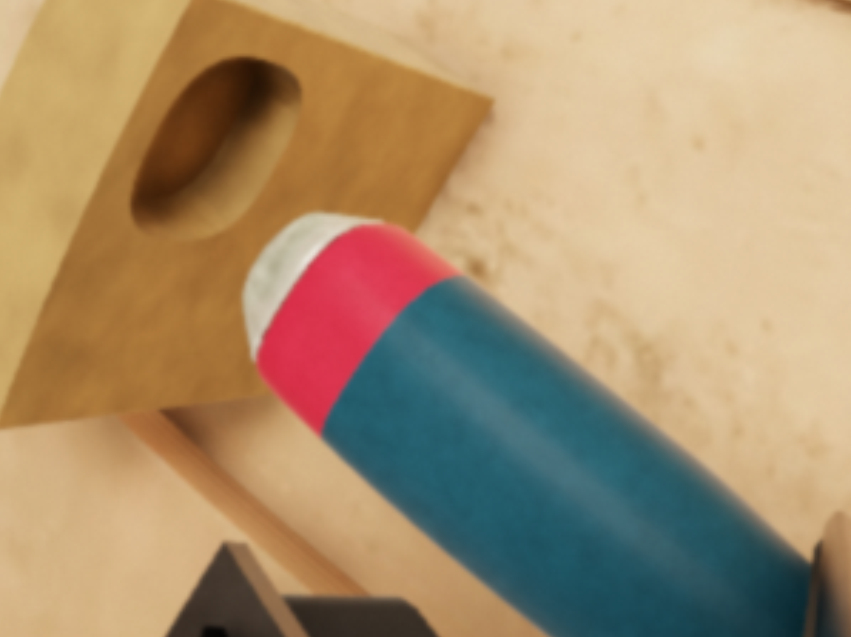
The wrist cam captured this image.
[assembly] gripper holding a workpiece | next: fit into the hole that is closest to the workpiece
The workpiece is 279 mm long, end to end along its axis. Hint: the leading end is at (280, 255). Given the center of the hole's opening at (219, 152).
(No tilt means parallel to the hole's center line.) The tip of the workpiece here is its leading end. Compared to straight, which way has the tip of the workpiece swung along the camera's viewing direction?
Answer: Toward the camera
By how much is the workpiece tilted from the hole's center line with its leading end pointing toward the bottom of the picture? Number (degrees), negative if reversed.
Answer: -2
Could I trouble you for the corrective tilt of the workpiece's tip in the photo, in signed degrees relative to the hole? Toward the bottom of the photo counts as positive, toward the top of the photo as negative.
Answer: +2°
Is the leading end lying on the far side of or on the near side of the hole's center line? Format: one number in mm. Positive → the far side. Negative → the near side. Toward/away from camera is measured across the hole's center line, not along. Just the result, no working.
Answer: -2.1
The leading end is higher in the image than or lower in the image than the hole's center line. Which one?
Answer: lower
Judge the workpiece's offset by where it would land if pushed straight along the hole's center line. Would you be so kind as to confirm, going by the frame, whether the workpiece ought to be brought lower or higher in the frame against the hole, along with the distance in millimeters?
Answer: Higher, 6.3 mm
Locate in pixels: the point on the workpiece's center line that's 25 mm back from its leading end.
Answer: (398, 359)
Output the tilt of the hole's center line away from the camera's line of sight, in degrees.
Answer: 54
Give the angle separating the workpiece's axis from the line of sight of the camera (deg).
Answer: 68
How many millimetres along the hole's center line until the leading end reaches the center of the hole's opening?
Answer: 23.4 mm
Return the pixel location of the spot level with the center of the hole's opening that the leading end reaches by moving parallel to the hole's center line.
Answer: (189, 177)
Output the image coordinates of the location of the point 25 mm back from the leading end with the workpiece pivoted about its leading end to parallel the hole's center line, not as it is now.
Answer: (394, 350)
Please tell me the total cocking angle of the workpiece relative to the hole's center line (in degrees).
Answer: 9
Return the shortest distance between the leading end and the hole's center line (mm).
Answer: 6.6
